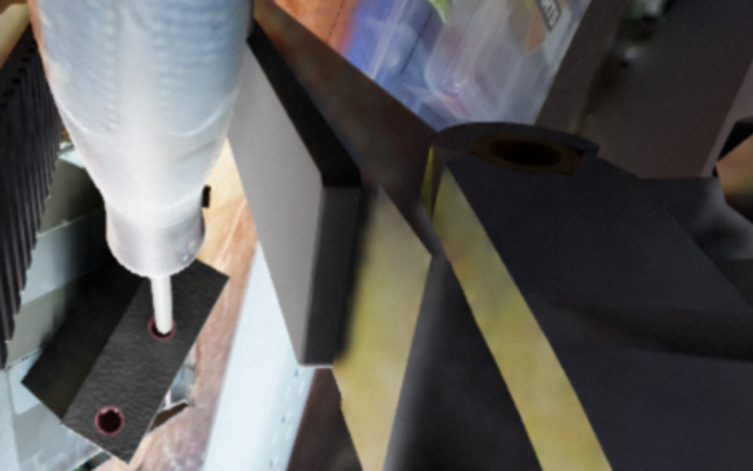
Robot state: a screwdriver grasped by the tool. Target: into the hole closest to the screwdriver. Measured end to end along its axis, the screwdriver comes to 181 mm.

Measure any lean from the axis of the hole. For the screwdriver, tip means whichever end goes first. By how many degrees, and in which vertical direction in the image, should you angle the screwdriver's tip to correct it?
7.6° up

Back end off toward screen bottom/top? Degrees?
Toward screen top, 7.6°

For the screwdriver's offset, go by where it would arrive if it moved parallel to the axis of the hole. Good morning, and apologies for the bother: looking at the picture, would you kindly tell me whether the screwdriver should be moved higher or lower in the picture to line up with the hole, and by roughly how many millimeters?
Higher, by 2.1 mm

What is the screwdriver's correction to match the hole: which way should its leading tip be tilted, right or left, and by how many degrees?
Left, 3.4 degrees

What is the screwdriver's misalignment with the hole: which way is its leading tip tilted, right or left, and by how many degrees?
Right, 3.4 degrees
